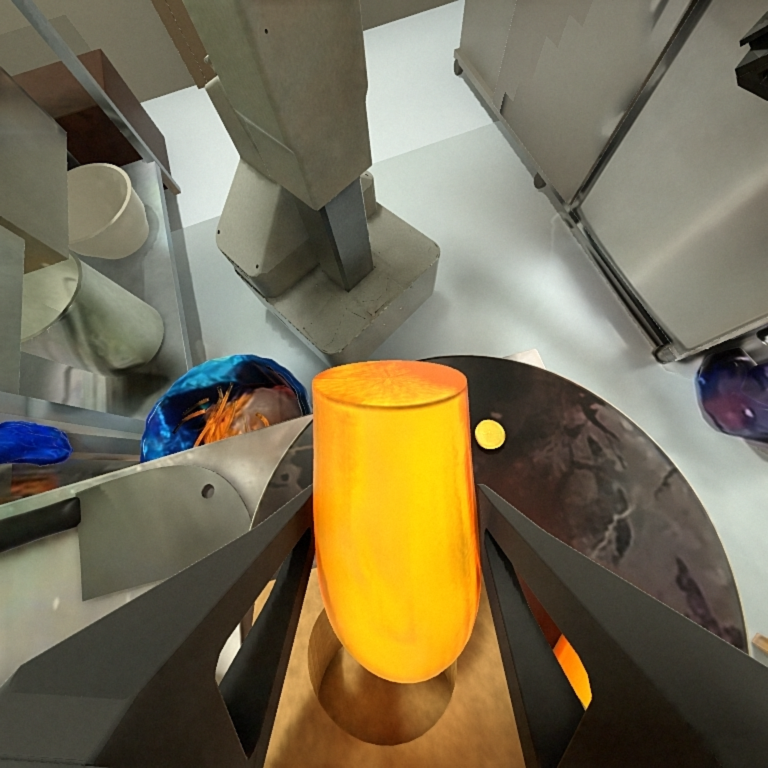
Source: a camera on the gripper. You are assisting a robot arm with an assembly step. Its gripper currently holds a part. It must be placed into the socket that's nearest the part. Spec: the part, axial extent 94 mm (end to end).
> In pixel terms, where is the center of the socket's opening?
[380, 644]

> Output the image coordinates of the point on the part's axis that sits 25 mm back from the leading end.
[396, 559]

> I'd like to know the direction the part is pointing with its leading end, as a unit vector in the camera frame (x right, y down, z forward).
[0.05, 0.95, 0.30]

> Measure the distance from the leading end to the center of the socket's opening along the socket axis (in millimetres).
25

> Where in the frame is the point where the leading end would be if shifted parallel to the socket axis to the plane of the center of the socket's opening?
[400, 653]

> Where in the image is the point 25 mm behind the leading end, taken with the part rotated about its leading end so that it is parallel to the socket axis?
[397, 559]

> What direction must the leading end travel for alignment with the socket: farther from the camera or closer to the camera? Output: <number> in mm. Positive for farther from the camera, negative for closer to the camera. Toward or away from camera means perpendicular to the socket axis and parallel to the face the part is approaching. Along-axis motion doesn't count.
4

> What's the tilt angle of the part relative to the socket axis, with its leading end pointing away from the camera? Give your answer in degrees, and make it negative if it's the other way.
0.7
